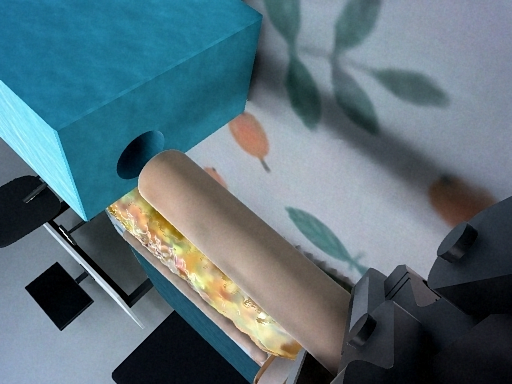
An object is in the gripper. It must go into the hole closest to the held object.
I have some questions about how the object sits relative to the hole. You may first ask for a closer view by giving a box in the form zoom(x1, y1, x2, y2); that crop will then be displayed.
zoom(60, 80, 330, 350)
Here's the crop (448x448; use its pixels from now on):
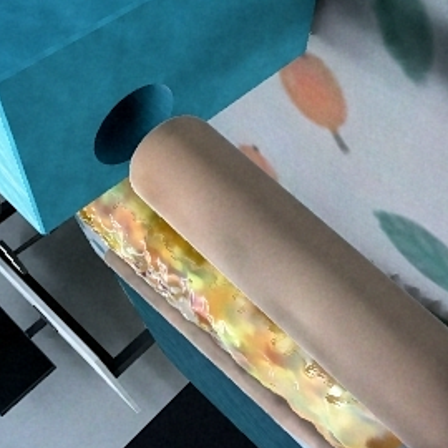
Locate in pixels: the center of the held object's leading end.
(155, 142)
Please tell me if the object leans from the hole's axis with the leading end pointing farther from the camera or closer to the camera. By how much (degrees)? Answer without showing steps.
1° farther
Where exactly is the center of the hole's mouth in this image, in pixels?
(135, 125)
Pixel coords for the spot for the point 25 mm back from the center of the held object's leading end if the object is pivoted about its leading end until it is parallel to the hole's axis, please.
(267, 241)
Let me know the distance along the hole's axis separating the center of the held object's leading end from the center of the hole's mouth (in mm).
9.0
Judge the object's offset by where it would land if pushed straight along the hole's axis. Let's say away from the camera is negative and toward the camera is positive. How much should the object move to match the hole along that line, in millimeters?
-7.3 mm
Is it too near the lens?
Yes
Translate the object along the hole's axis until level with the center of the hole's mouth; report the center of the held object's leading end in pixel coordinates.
(117, 109)
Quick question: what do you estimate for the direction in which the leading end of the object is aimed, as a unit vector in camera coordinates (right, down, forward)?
[-0.74, -0.61, 0.29]
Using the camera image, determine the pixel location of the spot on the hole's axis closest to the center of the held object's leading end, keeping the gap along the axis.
(170, 156)
